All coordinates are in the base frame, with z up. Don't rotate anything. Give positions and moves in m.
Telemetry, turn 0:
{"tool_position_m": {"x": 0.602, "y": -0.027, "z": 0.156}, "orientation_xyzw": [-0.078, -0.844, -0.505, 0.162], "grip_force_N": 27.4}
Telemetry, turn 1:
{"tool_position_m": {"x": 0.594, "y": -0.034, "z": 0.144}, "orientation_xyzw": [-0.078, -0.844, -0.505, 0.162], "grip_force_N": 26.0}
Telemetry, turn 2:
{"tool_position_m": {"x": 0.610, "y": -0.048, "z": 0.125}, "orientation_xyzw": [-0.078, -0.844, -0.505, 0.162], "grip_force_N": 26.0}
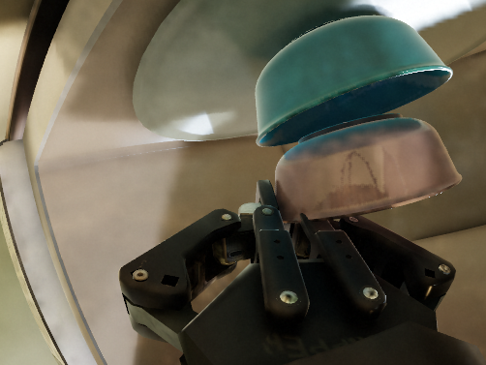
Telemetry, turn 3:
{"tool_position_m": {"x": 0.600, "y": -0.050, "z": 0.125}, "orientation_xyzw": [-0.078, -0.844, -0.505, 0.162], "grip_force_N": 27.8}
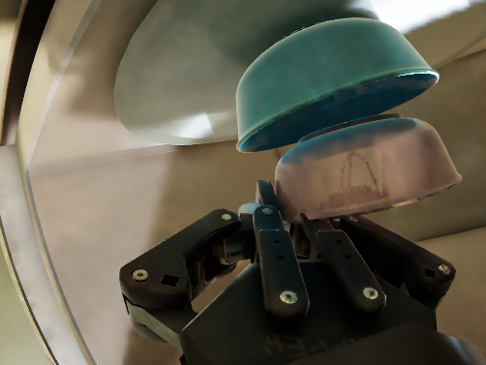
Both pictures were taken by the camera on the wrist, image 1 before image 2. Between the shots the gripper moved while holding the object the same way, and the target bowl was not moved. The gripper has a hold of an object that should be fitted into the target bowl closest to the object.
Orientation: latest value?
[-0.078, -0.844, -0.505, 0.162]
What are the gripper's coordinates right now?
{"x": 0.600, "y": -0.050, "z": 0.125}
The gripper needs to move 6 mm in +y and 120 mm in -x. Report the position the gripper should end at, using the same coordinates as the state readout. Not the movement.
{"x": 0.480, "y": -0.044, "z": 0.125}
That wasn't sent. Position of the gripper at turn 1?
{"x": 0.594, "y": -0.034, "z": 0.144}
